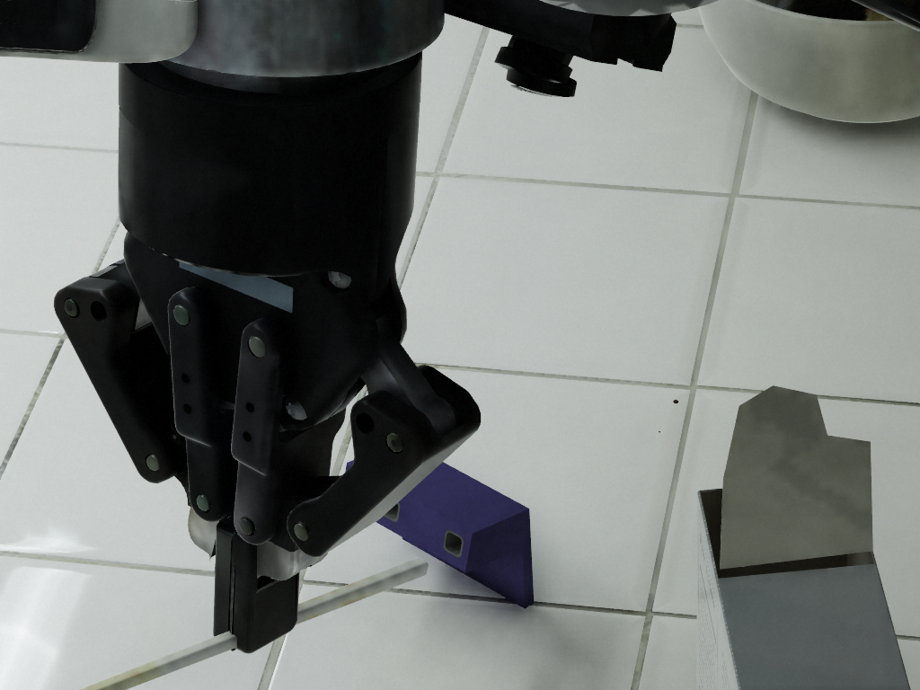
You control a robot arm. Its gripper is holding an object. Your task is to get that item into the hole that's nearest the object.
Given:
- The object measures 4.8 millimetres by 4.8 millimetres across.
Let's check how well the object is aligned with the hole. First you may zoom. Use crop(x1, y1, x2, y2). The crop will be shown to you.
crop(350, 470, 490, 610)
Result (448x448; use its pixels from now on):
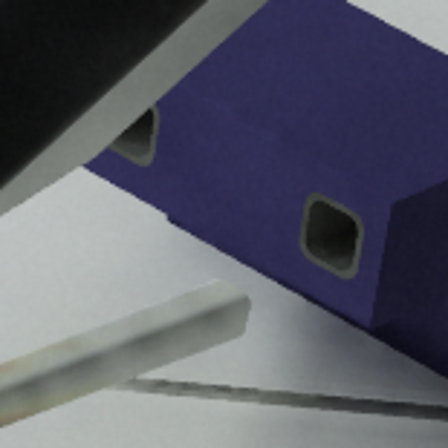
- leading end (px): (227, 308)
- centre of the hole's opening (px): (331, 235)
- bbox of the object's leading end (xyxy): [201, 275, 253, 342]
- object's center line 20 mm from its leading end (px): (97, 358)
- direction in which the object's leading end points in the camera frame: [0.58, -0.17, 0.80]
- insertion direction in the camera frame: [0.64, -0.23, 0.73]
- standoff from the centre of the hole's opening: 16.2 mm
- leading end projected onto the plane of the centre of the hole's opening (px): (341, 258)
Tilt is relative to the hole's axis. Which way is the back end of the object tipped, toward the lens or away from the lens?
Toward the lens
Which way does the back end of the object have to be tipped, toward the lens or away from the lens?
Away from the lens
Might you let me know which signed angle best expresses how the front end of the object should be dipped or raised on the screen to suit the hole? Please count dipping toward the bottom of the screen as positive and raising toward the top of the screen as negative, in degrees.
-2°
